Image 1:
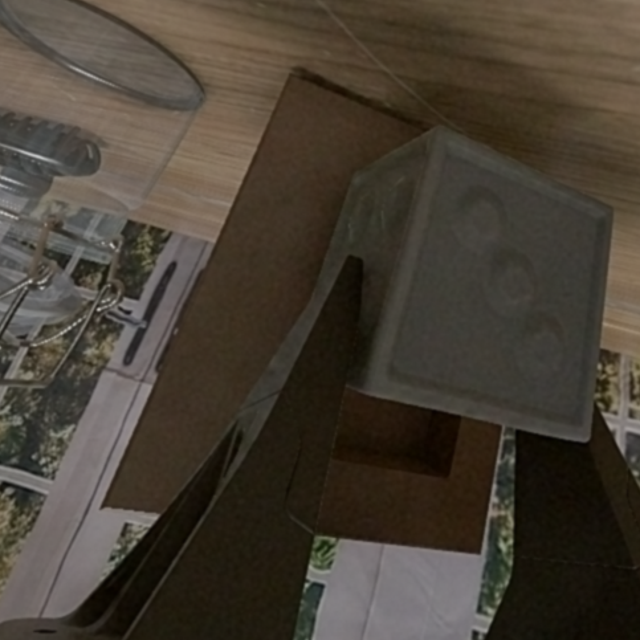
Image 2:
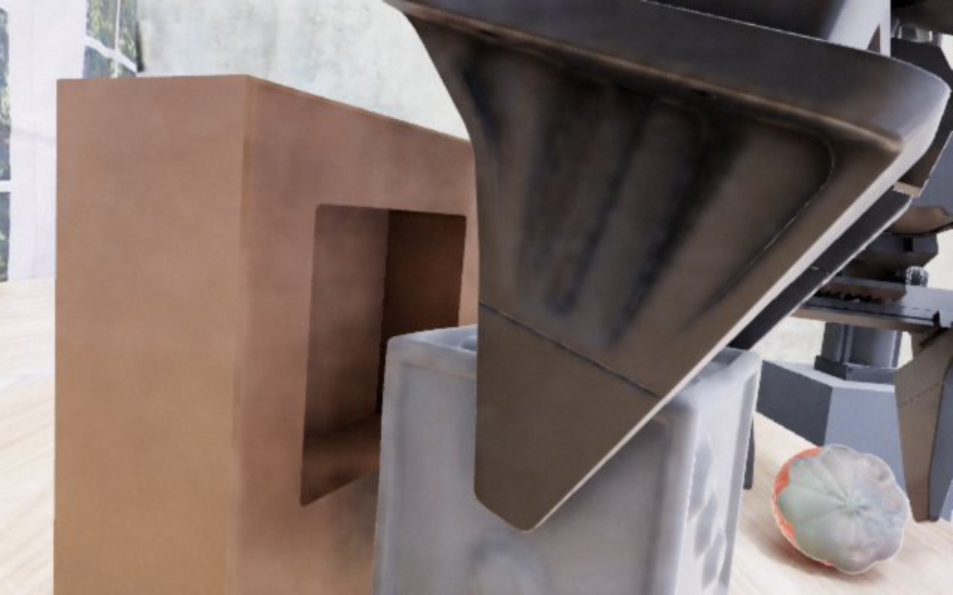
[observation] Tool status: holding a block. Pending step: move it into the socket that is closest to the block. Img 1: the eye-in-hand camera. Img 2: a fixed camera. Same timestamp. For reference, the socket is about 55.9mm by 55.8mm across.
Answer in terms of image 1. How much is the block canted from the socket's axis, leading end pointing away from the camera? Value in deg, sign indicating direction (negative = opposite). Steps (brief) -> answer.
Leading end at (407, 285)
50 mm back along its center line: (502, 282)
If it were straight, that would be at (486, 277)
The difference has a component of 16.6 px further from the camera
At about 3.93 px/mm, that's 16.6 / 3.93 = 4.2 mm
Its rear end leans asin(4.2 / 50) = 5° that way, so its leading end points nearer to the camera
=> -5
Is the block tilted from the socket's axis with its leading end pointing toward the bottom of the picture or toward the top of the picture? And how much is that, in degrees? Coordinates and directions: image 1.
up, 1 degree
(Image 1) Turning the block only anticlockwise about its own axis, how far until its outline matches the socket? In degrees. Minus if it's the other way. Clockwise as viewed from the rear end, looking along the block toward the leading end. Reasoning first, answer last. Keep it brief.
Across its leading end, its midline runs from (381, 382) to (429, 201)
Matched to the socket, that would run from (381, 382) to (429, 202)
So it's rolled about 0°
=> 0
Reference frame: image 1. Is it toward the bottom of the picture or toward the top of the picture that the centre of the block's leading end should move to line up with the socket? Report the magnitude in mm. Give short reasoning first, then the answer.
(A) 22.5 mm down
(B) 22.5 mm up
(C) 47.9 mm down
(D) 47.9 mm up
Leading end at (407, 285), socket at (391, 362)
Gap along the axis ≈ 13.6 mm
Pushed straight in, it lands at (393, 287)
Its miss has a component of 75.3 px toward the top of the picture
Scale that way ≈ 3.34 px/mm
Offset = 75.3 / 3.34 = 22.5 mm
=> A
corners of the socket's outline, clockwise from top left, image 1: (335, 249), (485, 296), (448, 479), (269, 448)
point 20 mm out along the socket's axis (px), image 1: (414, 369)
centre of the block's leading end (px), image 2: (456, 444)
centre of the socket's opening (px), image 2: (395, 340)
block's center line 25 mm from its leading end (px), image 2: (560, 475)
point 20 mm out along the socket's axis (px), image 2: (478, 355)
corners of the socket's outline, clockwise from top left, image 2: (315, 202), (467, 215), (449, 432), (299, 508)
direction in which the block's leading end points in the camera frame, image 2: [-0.84, -0.14, 0.52]
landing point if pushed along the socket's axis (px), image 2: (404, 430)
